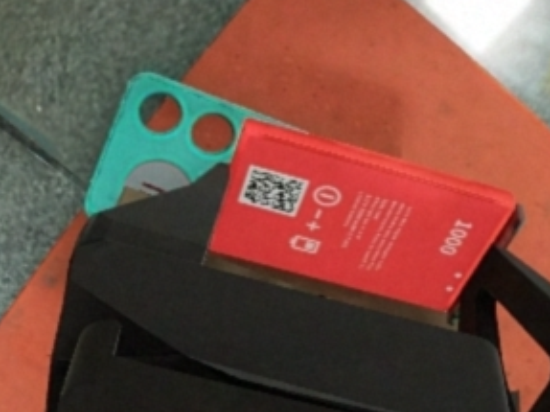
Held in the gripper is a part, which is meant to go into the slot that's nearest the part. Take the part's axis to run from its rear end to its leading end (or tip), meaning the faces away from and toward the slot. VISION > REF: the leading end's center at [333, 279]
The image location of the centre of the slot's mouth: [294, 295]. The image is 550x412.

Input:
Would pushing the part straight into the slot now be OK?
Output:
No. Swing the part's rear end 4 deg to the right and 9 deg further from the camera, pivoting on its leading end. Shift the part 6.5 mm to the left and 8.2 mm nearer to the camera. Then guide it straight in.
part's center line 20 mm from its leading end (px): [357, 228]
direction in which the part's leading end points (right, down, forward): [-0.30, 0.65, 0.70]
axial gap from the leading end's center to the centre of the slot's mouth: 4.4 mm
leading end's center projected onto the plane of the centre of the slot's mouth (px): [326, 291]
